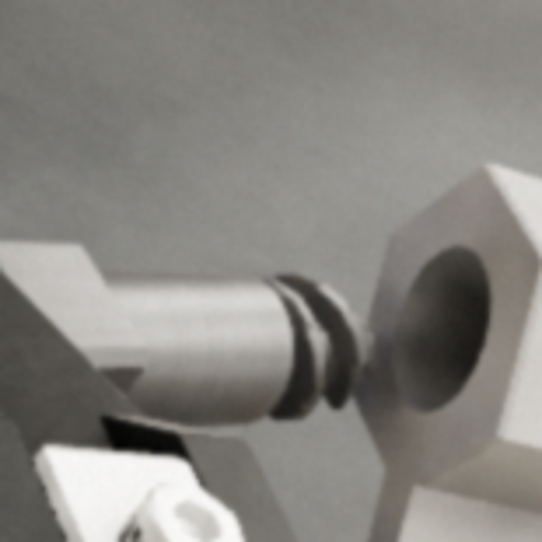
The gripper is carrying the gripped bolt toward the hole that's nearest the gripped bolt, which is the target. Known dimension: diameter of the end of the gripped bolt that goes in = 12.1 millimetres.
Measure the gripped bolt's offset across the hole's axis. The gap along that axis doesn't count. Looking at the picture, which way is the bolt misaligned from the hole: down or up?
Down
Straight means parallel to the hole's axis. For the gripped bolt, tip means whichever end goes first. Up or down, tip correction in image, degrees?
Down 10°
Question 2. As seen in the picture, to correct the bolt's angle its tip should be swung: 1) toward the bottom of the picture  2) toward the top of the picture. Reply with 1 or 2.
1
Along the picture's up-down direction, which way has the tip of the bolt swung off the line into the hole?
Upward
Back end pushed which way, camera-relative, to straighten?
Away from the camera.
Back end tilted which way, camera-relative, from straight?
Toward the camera.
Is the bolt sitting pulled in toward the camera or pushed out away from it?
Pushed out away from the camera, 7.3 mm.
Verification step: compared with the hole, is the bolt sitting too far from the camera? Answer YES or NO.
YES
